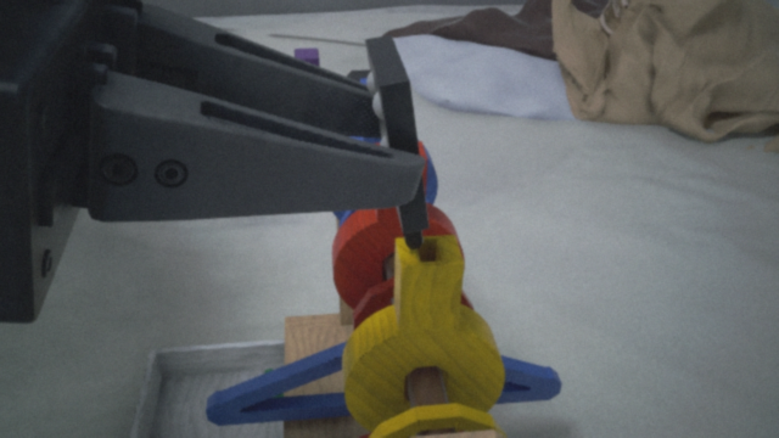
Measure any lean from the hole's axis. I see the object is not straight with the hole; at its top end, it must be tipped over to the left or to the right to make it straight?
It must be tipped to the right.
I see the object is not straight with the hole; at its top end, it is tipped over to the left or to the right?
It is tipped to the left.
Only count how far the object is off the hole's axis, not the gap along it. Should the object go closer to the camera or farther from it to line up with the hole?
Closer
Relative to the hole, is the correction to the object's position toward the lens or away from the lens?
Toward the lens
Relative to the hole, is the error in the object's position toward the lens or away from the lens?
Away from the lens
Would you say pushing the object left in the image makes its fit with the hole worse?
Yes
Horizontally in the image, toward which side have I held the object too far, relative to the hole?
The left.
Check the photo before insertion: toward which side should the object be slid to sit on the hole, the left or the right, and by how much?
The right, 4.5 mm
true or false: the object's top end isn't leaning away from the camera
true
